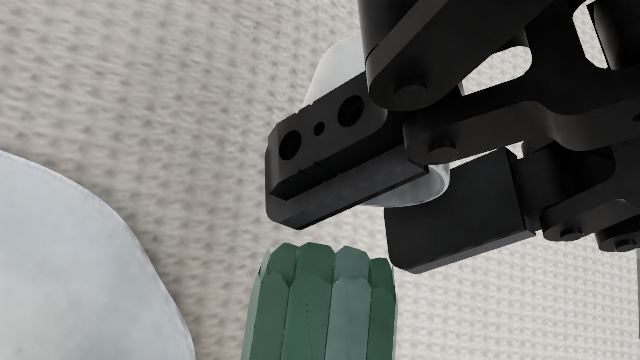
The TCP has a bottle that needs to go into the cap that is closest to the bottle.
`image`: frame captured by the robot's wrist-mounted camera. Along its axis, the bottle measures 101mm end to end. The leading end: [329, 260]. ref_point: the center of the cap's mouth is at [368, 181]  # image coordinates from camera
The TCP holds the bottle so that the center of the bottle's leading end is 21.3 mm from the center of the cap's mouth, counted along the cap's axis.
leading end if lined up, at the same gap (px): [361, 266]
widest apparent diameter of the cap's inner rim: 142 px
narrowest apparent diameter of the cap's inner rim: 51 px
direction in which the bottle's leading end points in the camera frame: [0.11, -0.92, 0.38]
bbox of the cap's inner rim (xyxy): [298, 152, 439, 204]
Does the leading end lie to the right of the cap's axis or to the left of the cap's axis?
left
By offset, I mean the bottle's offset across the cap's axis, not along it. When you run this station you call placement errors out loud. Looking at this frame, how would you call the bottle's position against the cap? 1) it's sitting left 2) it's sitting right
1
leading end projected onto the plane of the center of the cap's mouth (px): [338, 175]
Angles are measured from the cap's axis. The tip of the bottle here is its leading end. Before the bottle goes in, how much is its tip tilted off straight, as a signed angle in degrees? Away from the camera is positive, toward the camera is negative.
+1.6°
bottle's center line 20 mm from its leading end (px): [319, 349]
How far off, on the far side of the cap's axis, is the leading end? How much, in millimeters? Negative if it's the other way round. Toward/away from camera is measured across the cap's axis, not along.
-2
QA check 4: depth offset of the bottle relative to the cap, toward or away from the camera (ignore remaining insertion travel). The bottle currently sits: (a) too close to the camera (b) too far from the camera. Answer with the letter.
a
